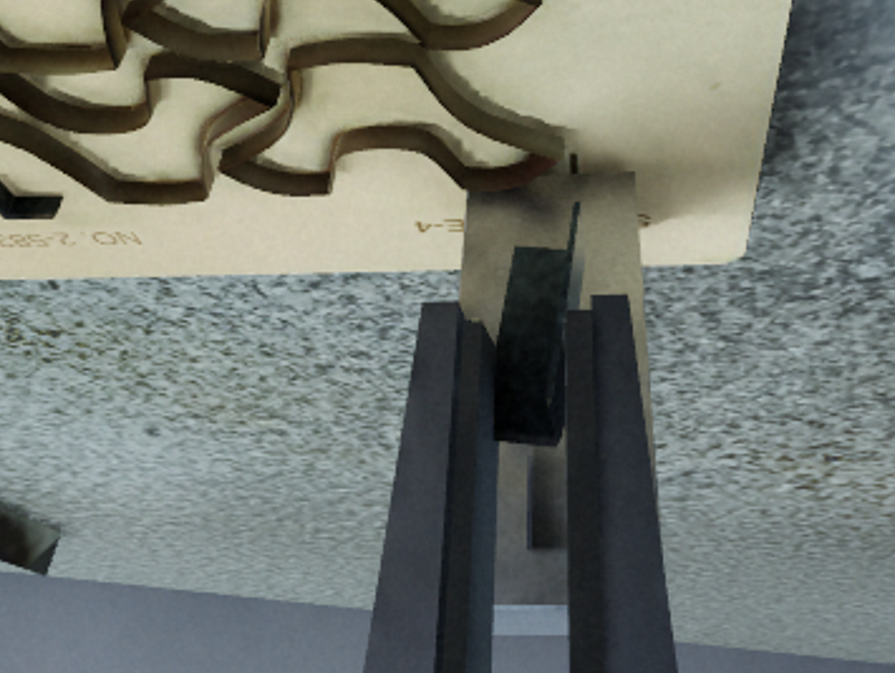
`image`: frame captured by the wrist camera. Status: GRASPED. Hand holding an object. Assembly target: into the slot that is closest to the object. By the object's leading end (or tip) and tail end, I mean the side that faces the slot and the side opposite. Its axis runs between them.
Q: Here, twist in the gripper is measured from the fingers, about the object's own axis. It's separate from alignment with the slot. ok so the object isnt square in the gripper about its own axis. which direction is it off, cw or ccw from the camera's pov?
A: cw
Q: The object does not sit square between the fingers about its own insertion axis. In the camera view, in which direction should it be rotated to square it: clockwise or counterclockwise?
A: Counterclockwise
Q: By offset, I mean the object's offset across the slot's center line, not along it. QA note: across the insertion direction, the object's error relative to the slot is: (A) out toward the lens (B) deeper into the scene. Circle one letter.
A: A
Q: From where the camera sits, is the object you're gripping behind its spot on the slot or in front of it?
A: In front
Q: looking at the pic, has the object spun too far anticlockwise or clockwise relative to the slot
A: clockwise
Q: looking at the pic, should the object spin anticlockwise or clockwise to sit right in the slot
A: anticlockwise
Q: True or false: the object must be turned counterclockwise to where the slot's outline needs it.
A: True
